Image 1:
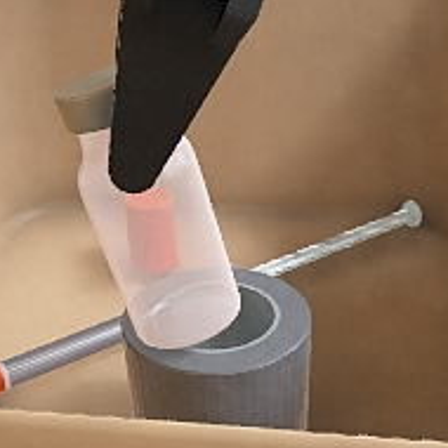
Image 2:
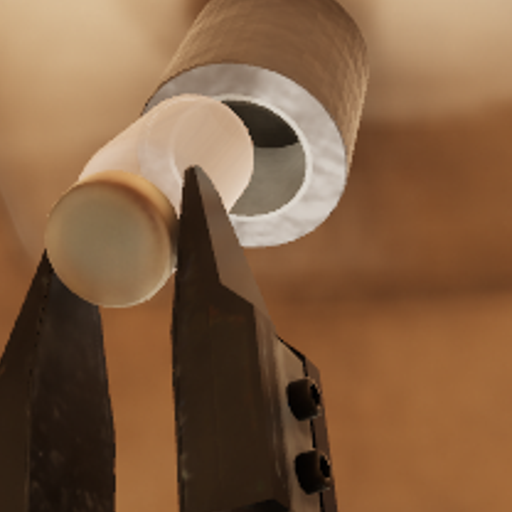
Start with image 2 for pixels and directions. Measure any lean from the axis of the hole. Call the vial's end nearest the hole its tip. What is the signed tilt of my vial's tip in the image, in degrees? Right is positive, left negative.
6°

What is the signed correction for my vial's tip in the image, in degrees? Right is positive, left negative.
-6°

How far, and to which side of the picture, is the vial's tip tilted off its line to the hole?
6° to the right

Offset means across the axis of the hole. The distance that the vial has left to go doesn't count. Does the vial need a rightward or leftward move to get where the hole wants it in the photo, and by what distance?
Rightward, 8.2 mm

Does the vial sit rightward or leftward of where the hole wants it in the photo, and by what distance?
Leftward, 8.2 mm

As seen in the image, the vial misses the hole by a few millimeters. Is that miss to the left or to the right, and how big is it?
To the left, 8.2 mm

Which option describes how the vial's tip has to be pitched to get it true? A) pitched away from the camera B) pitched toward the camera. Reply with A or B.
B
